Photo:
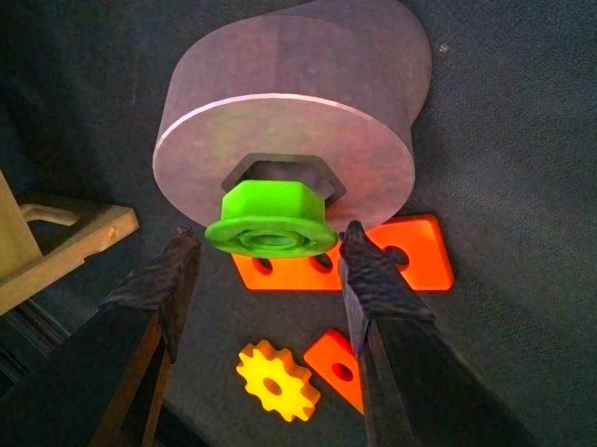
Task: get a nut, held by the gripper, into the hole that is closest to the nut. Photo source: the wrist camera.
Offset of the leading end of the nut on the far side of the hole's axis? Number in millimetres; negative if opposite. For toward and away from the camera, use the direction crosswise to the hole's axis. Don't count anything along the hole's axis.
-1.7

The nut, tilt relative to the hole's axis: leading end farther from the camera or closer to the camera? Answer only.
closer

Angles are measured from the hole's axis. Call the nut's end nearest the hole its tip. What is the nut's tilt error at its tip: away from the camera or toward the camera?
The tip is off by 11° toward the camera.

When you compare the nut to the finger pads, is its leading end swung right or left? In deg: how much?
left, 1°

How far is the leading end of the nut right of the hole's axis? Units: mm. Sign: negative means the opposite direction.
-2.6

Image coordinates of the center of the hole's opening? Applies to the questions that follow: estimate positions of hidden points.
[283, 188]

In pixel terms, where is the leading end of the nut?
[273, 198]

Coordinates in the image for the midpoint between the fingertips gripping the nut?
[271, 231]

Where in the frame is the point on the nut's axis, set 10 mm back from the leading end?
[272, 233]

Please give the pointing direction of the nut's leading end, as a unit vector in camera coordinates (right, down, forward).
[0.02, -0.95, 0.32]

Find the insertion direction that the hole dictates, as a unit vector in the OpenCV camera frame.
[0.03, -0.87, 0.49]

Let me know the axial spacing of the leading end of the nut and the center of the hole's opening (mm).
4.4 mm

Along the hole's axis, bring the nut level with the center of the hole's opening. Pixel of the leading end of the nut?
[274, 184]

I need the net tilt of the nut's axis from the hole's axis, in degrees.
11°
